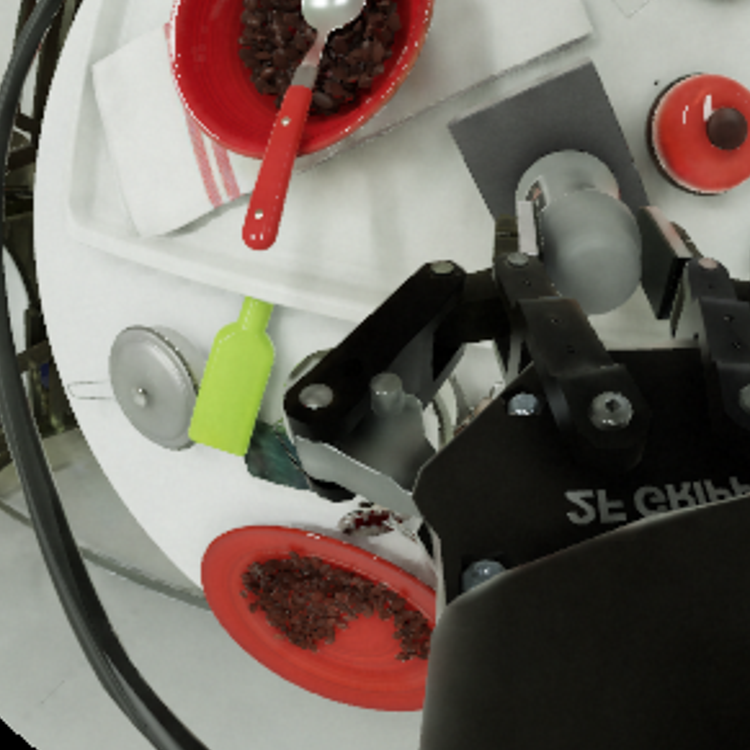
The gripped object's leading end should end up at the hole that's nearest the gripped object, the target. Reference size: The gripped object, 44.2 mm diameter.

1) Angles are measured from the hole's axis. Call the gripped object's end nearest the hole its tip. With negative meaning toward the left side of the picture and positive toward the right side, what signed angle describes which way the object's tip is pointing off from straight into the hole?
-6°
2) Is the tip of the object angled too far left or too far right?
Too far left
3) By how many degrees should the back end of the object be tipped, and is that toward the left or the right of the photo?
6°, toward the left.
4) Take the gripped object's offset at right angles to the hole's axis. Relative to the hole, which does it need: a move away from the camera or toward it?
away
